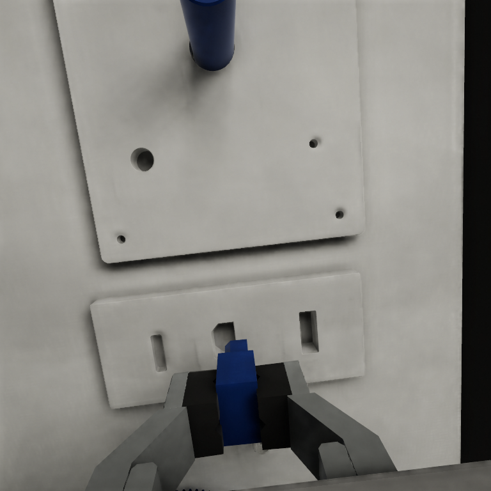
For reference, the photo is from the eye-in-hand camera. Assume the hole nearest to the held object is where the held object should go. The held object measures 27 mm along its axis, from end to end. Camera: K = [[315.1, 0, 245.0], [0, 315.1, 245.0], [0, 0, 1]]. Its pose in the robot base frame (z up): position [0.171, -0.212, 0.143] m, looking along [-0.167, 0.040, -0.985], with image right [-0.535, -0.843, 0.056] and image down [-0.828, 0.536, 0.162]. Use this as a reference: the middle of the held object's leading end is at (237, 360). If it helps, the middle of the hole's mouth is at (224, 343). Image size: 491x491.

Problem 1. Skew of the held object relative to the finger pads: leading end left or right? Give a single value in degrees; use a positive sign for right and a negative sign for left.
0
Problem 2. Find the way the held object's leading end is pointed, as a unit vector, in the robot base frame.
[0.06, -0.05, -1.00]
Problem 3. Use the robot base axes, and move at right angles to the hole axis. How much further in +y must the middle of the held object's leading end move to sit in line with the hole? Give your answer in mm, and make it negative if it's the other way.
6
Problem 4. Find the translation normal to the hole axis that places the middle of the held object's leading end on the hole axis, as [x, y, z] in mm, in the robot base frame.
[-0.1, 6.2, 0.0]
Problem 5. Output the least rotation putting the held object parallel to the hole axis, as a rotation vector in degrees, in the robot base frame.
[3, 3, 0]
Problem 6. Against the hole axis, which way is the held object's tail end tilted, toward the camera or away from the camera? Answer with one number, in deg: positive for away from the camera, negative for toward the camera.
4
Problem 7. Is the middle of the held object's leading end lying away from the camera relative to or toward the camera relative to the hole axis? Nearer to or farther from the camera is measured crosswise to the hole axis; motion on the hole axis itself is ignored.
Toward
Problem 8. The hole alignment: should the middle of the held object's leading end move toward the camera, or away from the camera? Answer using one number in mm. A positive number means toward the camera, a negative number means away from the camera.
-3
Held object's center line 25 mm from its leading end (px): (239, 410)
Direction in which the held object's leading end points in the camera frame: [-0.05, -0.24, 0.97]
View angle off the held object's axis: 34°
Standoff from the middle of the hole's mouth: 20 mm
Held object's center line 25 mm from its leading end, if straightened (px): (240, 404)
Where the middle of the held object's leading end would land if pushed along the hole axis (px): (236, 335)
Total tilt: 4°
